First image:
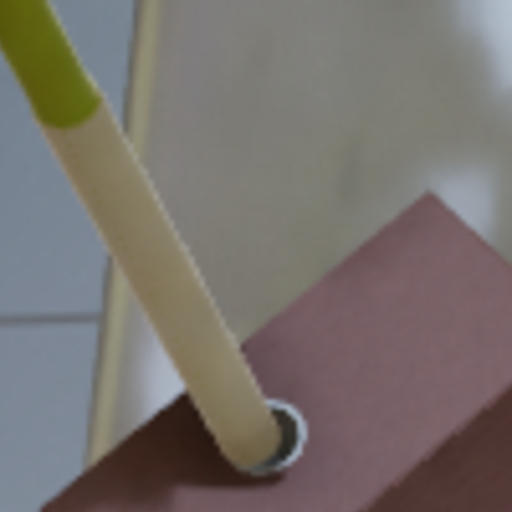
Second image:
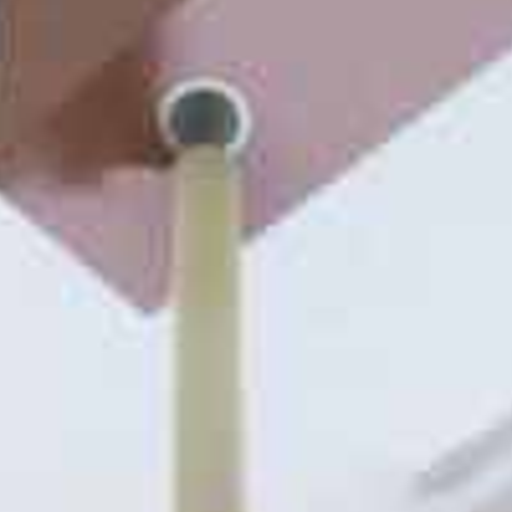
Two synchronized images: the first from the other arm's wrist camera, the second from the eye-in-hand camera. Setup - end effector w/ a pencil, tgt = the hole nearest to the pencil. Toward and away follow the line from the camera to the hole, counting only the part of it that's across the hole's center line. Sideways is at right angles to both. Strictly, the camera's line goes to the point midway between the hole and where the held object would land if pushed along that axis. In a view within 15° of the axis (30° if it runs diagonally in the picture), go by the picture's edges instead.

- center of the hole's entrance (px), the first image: x=263, y=437
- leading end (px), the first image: x=254, y=447
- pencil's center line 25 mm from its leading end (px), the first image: x=184, y=318
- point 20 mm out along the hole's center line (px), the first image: x=206, y=346
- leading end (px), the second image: x=206, y=164
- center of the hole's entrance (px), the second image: x=204, y=121
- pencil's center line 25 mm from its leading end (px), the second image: x=208, y=309
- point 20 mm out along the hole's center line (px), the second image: x=203, y=245
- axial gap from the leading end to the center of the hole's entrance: 3 mm
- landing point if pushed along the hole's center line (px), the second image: x=206, y=146
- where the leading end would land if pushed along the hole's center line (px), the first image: x=263, y=460

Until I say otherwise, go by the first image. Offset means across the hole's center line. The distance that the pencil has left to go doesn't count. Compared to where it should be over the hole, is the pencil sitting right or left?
left

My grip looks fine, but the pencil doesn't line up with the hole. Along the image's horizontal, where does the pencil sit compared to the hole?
To the left of it.

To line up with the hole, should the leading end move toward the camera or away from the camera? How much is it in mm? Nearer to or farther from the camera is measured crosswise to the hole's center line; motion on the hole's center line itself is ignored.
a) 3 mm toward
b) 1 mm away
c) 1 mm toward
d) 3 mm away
d

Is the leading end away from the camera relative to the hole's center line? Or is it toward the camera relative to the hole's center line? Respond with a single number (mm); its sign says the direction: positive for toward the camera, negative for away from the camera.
+3

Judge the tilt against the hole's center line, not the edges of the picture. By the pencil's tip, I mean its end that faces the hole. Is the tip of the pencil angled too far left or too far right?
Too far left

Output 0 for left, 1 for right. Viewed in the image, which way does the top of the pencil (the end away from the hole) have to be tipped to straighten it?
0

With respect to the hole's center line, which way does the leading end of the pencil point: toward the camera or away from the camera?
toward
